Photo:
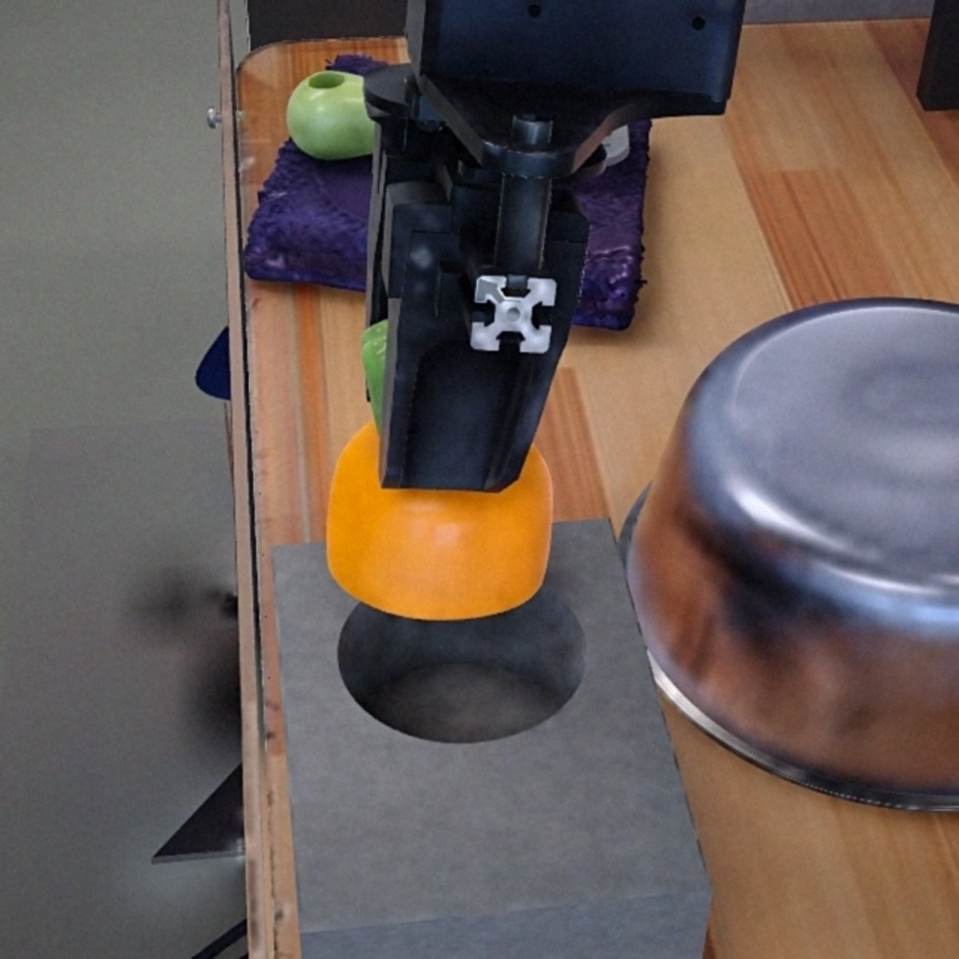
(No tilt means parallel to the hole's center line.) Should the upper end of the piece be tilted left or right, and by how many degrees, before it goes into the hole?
Left, 5 degrees
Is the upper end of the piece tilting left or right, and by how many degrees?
Right, 5 degrees
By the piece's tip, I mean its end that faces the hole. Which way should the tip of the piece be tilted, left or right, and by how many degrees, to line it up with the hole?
Right, 5 degrees
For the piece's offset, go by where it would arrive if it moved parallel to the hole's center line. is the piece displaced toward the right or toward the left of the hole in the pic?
toward the left
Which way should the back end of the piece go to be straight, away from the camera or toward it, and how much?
Toward the camera, 16 degrees.
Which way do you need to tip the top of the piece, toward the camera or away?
toward
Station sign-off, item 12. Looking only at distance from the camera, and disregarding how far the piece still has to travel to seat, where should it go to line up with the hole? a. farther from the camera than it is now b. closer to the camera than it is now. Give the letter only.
b
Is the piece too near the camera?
No
